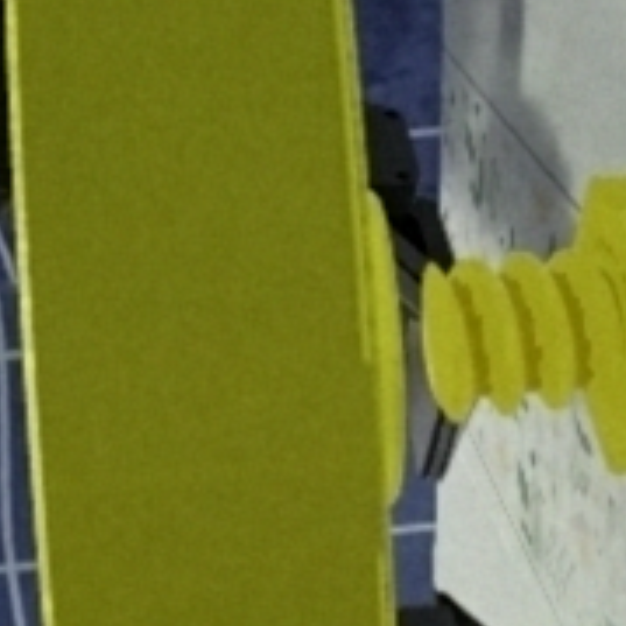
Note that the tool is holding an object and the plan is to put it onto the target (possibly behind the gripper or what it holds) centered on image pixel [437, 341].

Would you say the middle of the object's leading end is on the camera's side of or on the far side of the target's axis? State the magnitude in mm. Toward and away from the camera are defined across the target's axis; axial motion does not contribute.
Can't tell exactly from this view: somewhere between 7.0 mm to the camera's side and 3.0 mm to the far side. I'd look again from closer, or from another side.

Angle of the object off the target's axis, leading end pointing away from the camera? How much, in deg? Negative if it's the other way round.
-1.7

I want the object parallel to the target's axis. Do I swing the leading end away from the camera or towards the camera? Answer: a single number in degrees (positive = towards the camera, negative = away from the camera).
-1.7

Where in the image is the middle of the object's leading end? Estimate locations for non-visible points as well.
(379, 347)

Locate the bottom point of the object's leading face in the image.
(390, 505)

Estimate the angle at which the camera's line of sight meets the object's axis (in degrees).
82.4°

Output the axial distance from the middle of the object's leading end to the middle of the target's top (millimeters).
8.3 mm

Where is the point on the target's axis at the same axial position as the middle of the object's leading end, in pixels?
(376, 346)

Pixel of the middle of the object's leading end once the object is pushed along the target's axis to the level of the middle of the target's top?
(442, 342)

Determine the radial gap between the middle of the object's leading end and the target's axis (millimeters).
3.0 mm
